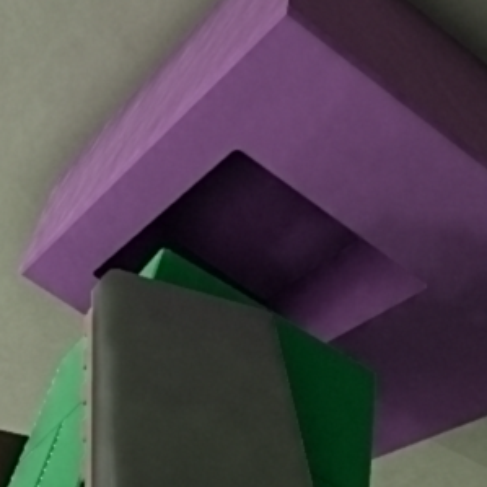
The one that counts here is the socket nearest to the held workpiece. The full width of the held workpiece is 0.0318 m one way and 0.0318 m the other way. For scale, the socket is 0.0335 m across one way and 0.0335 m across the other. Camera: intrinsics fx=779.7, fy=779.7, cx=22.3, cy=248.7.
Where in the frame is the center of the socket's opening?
(247, 279)
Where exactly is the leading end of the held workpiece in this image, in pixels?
(203, 367)
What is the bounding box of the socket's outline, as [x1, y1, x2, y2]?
[90, 147, 429, 381]
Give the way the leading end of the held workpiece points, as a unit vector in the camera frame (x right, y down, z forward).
[0.35, -0.66, 0.67]
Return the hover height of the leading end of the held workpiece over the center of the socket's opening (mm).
13 mm
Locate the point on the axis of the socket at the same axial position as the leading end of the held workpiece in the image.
(237, 350)
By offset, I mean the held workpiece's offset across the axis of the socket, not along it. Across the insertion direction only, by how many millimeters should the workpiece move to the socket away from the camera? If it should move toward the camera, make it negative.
-5 mm
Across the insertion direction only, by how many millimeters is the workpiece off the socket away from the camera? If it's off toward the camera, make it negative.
+5 mm
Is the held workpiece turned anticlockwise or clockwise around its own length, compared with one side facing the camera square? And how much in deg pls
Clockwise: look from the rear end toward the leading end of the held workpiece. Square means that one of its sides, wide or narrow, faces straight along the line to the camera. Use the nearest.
clockwise, 23.3°
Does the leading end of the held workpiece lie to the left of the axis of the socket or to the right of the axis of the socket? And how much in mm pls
left, 4 mm
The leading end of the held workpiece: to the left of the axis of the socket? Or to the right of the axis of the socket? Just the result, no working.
left
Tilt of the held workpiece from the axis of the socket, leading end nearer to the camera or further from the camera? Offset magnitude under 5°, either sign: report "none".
none
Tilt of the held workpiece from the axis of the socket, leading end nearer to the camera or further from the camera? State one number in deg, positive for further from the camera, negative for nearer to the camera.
1.1
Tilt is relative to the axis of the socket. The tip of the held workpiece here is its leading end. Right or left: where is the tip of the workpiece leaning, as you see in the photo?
right
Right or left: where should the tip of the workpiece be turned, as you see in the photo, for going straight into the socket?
left
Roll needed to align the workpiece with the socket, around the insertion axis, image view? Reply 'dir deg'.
cw 7.8
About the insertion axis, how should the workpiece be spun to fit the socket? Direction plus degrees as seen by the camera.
CW 7.8°
